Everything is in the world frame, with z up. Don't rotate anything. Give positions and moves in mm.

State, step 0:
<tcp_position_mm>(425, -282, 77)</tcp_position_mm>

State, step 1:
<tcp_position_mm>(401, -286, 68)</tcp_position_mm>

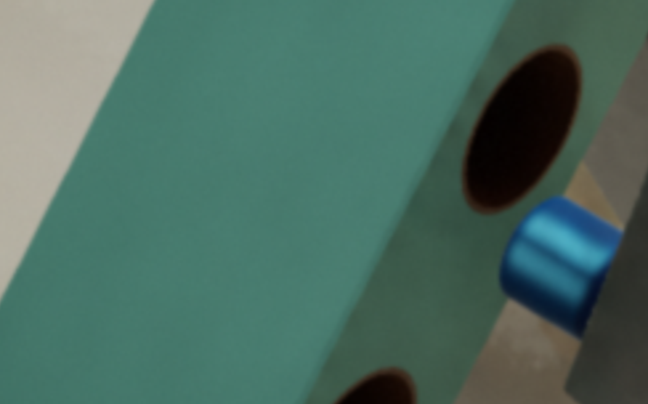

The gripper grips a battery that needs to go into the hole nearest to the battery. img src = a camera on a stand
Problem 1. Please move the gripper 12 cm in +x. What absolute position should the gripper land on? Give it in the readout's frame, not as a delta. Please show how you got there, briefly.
Now at (401, -286, 68)
Move by (120, 0, 0)
x: 401 + 120 = 521
y: -286 + 0 = -286
z: 68 + 0 = 68
Answer: (521, -286, 68)

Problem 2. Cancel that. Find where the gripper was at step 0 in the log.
(425, -282, 77)
